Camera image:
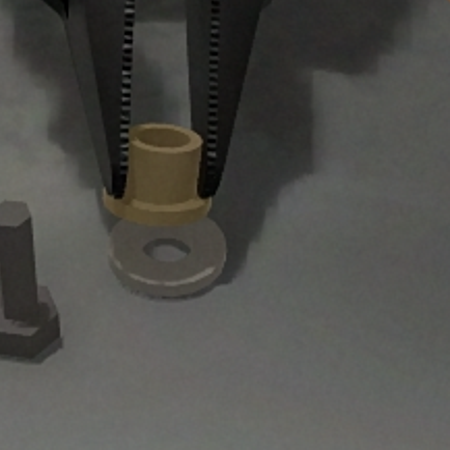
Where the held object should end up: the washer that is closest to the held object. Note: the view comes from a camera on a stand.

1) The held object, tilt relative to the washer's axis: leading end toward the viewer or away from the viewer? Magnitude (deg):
Toward, 15°

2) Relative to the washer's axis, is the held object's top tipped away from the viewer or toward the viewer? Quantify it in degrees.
Away, 15°

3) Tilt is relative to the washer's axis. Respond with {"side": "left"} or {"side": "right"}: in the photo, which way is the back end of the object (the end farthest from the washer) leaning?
{"side": "right"}

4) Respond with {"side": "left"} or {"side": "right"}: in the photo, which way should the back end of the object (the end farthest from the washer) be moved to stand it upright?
{"side": "left"}

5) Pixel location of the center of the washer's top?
(166, 243)

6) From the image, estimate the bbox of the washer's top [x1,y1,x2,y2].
[107, 205, 226, 285]

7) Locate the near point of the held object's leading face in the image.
(156, 226)

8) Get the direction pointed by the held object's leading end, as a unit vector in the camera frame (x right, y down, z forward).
[-0.18, 0.86, 0.48]

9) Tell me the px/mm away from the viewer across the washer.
5.0

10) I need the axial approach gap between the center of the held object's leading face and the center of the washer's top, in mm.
7.0 mm

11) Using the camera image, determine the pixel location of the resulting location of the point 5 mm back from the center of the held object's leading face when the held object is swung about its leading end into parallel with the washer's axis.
(157, 172)

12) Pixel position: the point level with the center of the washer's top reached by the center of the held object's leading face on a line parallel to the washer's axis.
(155, 243)
